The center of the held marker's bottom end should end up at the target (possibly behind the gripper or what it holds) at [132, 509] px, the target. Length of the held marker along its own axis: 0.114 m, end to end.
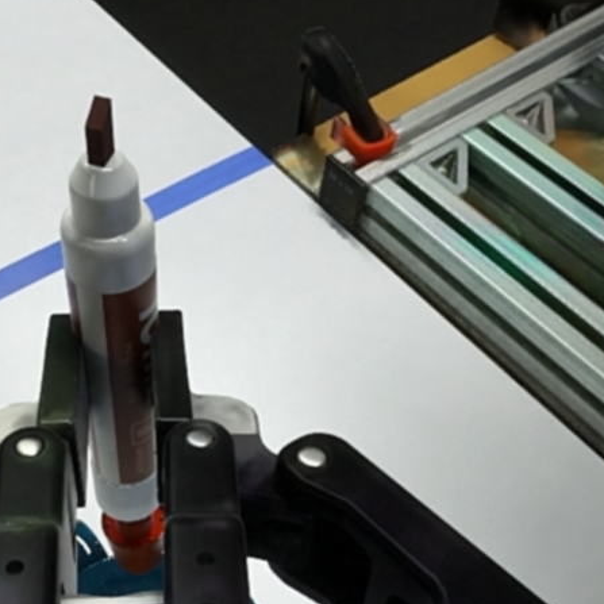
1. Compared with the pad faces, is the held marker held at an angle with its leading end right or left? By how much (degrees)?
0 degrees

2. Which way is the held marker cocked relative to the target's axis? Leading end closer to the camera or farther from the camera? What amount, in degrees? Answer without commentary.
Closer, 4 degrees

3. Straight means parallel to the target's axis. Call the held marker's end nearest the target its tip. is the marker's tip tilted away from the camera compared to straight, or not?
no

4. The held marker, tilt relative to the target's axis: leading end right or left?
Left

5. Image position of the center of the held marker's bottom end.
(129, 492)

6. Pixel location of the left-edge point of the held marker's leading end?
(95, 496)

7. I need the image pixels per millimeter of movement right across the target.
3.6

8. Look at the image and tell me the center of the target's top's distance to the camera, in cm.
24.1 cm

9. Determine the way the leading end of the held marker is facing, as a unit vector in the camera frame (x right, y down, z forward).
[0.04, 0.57, 0.82]

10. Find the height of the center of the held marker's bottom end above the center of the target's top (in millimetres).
10.2 mm

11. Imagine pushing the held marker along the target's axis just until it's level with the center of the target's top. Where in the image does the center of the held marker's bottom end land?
(131, 510)

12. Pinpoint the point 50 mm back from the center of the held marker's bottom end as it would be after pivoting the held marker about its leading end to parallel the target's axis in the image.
(114, 381)

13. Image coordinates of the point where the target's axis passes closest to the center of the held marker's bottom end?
(130, 491)

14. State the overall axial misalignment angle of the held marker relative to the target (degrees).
4 degrees
